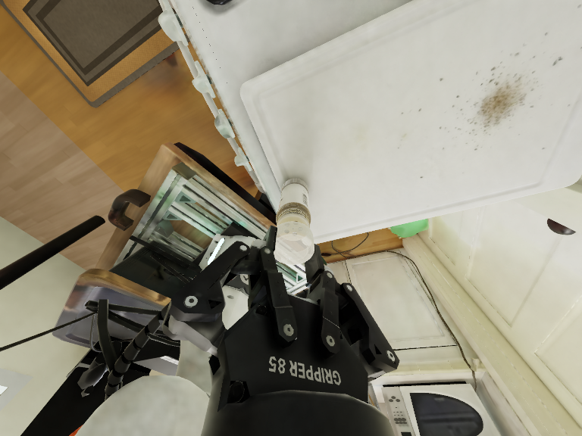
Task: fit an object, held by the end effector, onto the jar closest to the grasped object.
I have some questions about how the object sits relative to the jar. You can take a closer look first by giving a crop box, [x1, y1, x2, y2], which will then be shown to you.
[240, 170, 340, 270]
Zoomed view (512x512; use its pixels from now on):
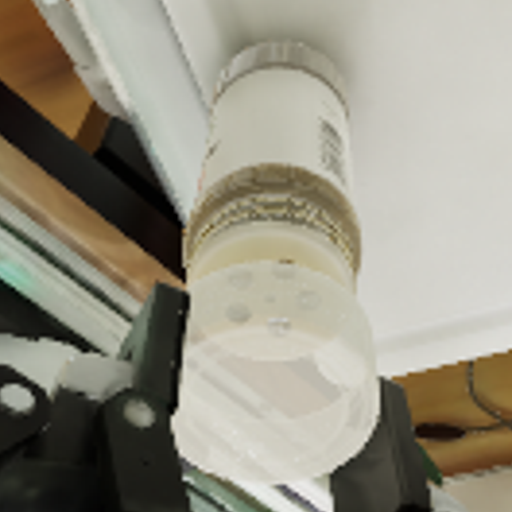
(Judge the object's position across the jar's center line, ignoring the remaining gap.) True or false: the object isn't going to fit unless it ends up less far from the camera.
False
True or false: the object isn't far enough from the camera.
True
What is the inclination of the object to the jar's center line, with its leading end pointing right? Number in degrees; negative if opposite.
-0.4
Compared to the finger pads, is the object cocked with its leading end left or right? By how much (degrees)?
0.2° right
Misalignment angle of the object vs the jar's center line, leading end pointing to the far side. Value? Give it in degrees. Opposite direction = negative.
+0.7
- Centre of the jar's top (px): (270, 299)
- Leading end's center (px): (267, 347)
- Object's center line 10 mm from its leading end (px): (266, 380)
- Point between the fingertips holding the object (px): (262, 358)
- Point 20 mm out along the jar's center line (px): (267, 357)
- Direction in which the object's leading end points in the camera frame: [0.03, -0.56, 0.83]
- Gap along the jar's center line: 22.6 mm
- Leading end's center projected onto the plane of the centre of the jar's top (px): (270, 281)
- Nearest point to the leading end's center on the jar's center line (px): (267, 366)
